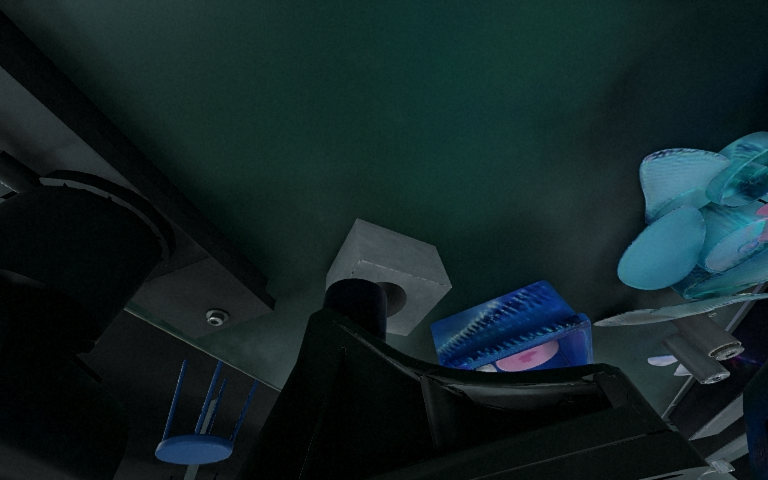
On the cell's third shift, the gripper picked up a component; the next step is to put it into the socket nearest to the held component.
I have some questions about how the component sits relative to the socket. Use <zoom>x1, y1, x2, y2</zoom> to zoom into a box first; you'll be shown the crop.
<zoom>250, 170, 460, 380</zoom>
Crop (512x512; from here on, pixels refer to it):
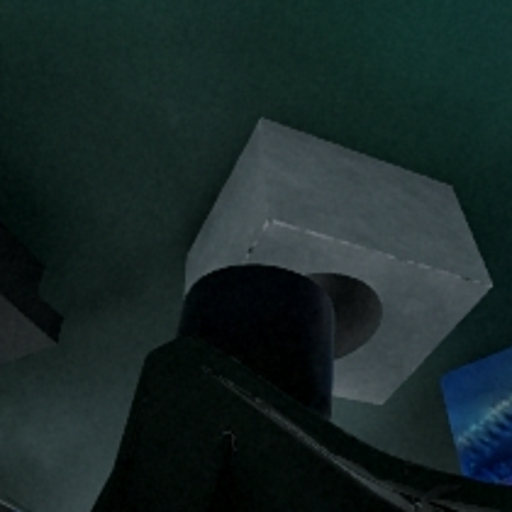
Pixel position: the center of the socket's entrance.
(314, 321)
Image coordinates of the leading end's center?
(259, 310)
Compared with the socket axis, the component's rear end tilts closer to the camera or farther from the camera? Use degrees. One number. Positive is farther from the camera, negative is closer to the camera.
4
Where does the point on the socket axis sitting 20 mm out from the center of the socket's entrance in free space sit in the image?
(321, 383)
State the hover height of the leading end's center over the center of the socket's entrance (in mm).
13 mm
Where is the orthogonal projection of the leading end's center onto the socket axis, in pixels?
(318, 359)
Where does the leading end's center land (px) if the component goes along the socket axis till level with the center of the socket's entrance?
(257, 272)
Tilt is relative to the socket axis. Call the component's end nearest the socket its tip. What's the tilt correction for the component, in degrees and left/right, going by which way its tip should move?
9° left
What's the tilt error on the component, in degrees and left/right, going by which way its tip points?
9° right
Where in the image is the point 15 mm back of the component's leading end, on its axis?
(252, 365)
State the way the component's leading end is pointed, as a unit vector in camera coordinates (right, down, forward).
[0.04, -0.68, 0.73]
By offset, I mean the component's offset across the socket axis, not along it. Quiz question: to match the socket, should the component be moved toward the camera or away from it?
Away from it
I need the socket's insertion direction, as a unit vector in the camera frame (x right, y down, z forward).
[-0.12, -0.62, 0.78]
